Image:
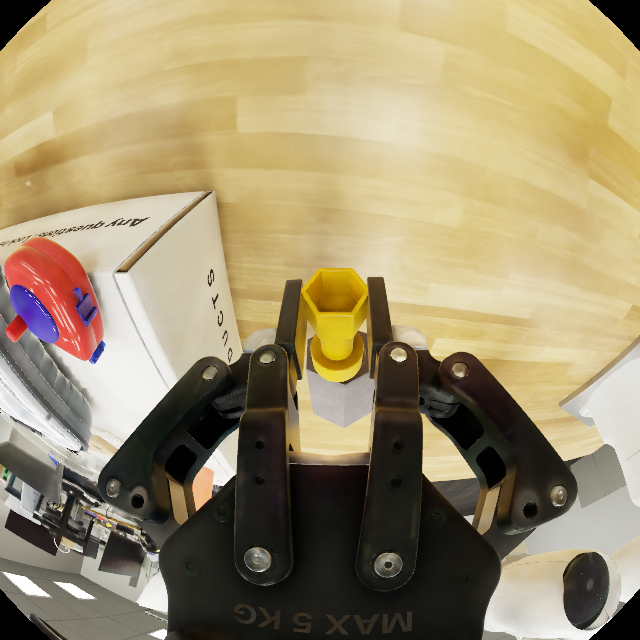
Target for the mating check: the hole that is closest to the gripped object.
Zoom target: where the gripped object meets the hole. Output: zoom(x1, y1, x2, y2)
zoom(210, 200, 450, 440)
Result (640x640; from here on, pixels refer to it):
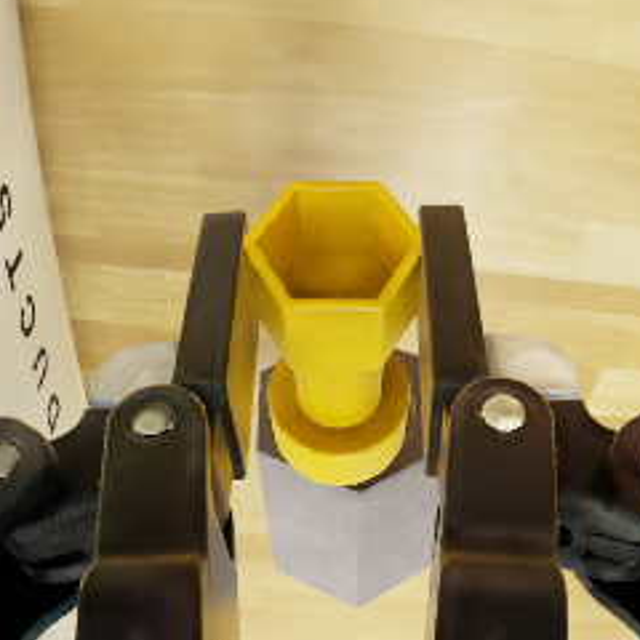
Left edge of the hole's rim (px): [290, 406]
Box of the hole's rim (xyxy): [290, 361, 415, 453]
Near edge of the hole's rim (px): [354, 454]
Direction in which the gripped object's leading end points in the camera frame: [0.06, 0.54, 0.84]
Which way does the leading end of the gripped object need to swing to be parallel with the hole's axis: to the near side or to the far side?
Near side
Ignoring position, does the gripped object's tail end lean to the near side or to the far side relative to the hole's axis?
Near side
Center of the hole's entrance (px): [352, 405]
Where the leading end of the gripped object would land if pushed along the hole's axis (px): [340, 446]
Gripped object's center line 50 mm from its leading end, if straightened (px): [333, 241]
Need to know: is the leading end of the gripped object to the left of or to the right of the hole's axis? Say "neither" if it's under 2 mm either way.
Left
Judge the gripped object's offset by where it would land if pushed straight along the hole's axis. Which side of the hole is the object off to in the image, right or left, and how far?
Left, 3.2 mm
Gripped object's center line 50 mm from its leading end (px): [336, 297]
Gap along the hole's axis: 7.3 mm
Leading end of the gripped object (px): [339, 425]
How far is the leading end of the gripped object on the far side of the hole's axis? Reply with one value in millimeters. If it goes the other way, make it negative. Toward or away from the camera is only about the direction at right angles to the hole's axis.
-12.5
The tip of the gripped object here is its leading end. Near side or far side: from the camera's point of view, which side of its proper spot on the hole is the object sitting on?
Near side
